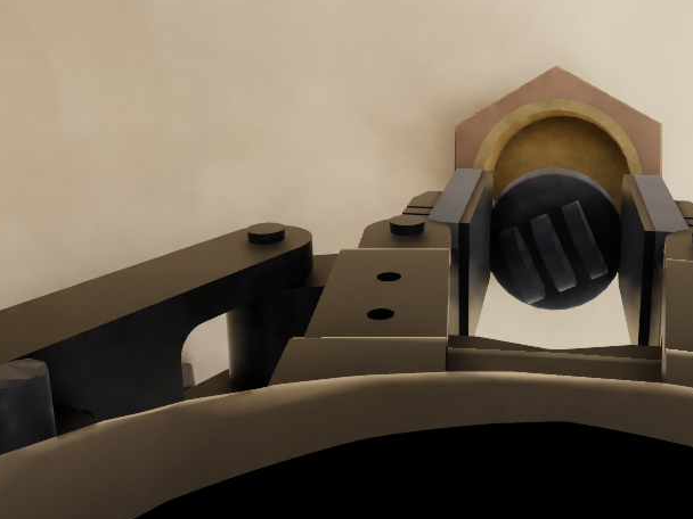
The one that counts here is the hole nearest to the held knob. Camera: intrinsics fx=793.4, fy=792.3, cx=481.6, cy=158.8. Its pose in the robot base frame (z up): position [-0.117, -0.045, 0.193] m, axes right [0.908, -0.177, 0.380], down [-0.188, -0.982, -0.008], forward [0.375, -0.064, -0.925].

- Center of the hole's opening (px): (555, 184)
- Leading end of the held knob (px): (554, 232)
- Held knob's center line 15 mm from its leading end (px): (553, 254)
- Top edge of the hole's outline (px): (555, 109)
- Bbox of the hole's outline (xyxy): [482, 110, 630, 258]
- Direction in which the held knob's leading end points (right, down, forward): [0.10, -0.17, 0.98]
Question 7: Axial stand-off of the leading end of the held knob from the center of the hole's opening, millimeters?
Hard to tell when looking along the axis: about 0 to 15 mm. A look from the side would settle it.
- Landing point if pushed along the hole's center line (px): (555, 231)
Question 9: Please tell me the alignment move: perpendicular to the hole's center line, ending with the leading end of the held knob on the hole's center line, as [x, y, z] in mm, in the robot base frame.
[2.0, 9.6, -0.4]
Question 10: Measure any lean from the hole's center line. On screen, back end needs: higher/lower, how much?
Higher, 12°
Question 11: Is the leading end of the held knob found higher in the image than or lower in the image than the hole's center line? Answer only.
Lower
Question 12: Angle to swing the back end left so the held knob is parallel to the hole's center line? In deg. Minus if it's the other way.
+5
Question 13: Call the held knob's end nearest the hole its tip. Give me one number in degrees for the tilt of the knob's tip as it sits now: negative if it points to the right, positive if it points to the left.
+5°
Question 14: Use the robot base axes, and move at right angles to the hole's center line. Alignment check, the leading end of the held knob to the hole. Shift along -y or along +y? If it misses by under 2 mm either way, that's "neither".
+y
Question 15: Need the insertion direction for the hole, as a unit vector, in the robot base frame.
[0.52, -0.14, -0.84]
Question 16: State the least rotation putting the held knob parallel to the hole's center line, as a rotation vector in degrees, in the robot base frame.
[-11, -3, -7]
